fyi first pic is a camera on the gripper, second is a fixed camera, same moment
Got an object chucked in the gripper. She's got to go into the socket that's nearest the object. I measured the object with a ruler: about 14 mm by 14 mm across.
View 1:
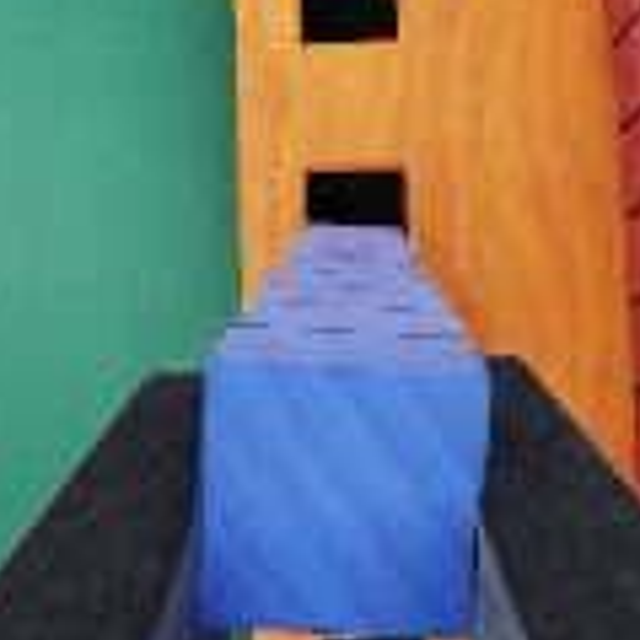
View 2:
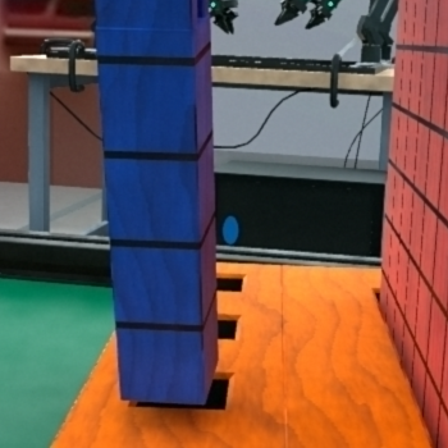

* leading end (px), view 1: (351,273)
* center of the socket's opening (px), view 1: (358,219)
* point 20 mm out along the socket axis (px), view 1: (363,199)
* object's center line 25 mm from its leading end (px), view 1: (351,288)
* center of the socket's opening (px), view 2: (184,388)
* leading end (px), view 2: (171,380)
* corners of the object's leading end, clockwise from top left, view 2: (140,356), (218,360), (205,405), (119,401)
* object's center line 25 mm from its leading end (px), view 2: (165,244)
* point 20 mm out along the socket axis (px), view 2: (187,280)
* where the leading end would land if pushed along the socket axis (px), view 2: (170,408)
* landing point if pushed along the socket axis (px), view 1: (350,276)
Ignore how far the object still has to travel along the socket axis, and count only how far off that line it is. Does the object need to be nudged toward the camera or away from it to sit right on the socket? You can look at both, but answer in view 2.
Away from it
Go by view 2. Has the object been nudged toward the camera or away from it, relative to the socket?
Toward it
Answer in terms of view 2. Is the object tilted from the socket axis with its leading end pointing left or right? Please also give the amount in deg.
3° right
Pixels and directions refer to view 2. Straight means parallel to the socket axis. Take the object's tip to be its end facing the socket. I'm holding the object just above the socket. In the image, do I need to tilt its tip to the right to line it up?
No
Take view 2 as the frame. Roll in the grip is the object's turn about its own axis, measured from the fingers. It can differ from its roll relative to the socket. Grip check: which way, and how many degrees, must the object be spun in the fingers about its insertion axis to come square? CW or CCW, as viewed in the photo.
CCW 6°
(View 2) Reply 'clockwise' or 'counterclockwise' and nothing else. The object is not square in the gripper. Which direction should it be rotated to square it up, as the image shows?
counterclockwise
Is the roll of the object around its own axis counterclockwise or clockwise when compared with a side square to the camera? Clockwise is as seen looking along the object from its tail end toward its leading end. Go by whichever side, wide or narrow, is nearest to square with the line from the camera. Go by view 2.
clockwise
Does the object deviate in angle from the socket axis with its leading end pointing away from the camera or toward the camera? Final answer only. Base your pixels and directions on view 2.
away
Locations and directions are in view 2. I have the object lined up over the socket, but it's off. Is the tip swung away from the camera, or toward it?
Away from the camera.
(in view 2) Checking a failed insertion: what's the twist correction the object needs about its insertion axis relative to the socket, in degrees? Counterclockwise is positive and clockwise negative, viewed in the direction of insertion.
5°
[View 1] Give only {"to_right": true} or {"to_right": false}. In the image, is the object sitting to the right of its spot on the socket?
{"to_right": false}
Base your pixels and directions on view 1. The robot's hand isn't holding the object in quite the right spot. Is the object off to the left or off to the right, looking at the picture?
It's off to the left.
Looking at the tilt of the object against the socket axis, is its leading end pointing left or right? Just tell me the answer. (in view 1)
right
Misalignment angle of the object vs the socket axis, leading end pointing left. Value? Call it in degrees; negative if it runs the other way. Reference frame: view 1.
-2
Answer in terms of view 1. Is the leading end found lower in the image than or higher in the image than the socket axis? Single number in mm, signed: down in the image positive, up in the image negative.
8.8
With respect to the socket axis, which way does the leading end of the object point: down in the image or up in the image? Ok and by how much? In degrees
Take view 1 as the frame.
11° up
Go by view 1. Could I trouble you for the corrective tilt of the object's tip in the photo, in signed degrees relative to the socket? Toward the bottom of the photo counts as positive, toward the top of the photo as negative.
+11°
